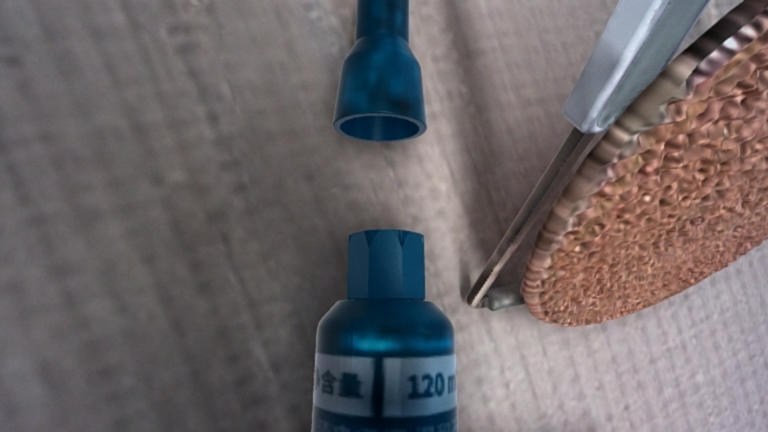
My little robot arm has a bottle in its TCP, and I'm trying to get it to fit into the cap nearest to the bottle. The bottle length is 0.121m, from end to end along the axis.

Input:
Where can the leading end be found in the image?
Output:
(386, 237)

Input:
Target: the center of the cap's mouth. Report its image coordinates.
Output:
(379, 129)

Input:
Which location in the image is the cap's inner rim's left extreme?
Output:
(339, 128)

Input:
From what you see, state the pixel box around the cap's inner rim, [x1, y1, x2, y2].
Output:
[340, 115, 419, 140]

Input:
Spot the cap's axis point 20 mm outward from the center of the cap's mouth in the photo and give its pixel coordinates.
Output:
(378, 189)

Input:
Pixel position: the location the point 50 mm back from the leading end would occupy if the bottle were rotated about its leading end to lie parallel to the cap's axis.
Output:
(382, 401)

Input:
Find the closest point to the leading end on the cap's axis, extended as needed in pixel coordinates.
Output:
(377, 237)

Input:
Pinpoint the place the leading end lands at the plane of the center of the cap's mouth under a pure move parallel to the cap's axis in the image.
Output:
(389, 128)

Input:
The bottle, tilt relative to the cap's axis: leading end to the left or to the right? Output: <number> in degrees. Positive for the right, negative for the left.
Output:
-1

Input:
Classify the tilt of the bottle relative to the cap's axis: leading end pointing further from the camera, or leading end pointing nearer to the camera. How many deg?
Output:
further, 10 deg

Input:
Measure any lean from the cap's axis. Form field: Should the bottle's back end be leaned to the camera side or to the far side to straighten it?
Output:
The back end should be leaned 10° to the far side.

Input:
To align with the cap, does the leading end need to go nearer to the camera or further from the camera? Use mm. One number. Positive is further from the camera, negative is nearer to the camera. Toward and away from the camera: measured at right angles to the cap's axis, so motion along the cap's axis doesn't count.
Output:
+1.1

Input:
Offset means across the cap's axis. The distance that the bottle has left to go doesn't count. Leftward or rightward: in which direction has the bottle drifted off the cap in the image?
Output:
Rightward

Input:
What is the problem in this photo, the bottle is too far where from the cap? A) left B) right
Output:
B
